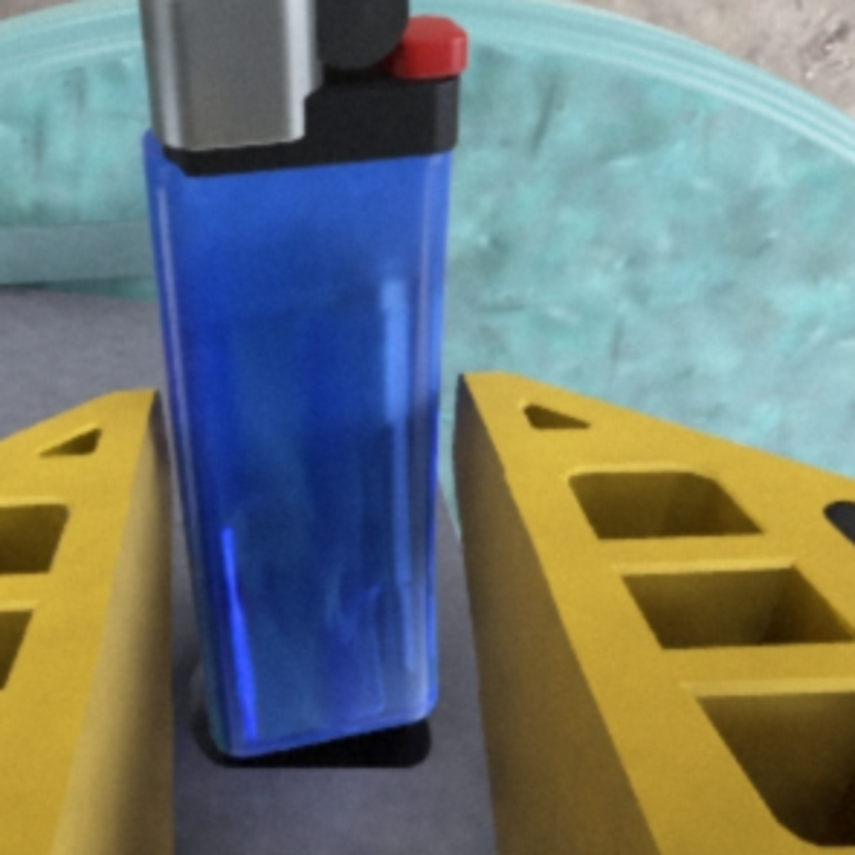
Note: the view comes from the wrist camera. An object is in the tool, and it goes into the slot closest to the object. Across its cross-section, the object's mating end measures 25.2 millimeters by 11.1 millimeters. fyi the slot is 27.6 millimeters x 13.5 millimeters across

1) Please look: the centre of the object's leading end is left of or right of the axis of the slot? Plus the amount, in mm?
0.6 mm right
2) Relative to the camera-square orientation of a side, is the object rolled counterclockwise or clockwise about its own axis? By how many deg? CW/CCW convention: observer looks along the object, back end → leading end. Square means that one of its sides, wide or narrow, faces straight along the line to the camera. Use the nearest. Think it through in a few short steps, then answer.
Across its leading end, its midline runs from (208, 718) to (430, 682)
Square to the camera, that would run from (208, 701) to (434, 698)
So it's rolled about 10° counterclockwise
Answer: 10 degrees counterclockwise
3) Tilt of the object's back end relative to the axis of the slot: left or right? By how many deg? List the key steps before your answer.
Leading end at (321, 700)
50 mm back along its center line: (309, 309)
If it were straight, that would be at (432, 317)
The difference has a component of 118.8 px left
At about 11.45 px/mm, that's 118.8 / 11.45 = 10.4 mm
Its back end leans asin(10.4 / 50) = 12° that way, so its leading end points right
Answer: 12 degrees left
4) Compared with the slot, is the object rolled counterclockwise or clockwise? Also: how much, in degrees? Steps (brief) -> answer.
Across its leading end, its midline runs from (208, 718) to (430, 682)
Matched to the slot, that would run from (208, 711) to (432, 688)
So it's rolled about 3° counterclockwise
Answer: 3 degrees counterclockwise
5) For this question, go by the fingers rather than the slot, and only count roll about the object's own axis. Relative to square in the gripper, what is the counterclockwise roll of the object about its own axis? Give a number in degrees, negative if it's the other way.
8
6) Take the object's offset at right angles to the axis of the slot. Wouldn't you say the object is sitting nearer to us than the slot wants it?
Yes
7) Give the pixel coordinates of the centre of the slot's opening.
(311, 714)
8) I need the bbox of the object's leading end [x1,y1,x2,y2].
[207, 646, 434, 760]
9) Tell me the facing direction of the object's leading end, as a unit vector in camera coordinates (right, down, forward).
[0.04, 0.90, 0.44]
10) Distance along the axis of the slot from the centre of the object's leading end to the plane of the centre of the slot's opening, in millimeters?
5.0 mm
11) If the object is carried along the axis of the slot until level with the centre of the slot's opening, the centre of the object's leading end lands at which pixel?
(312, 730)
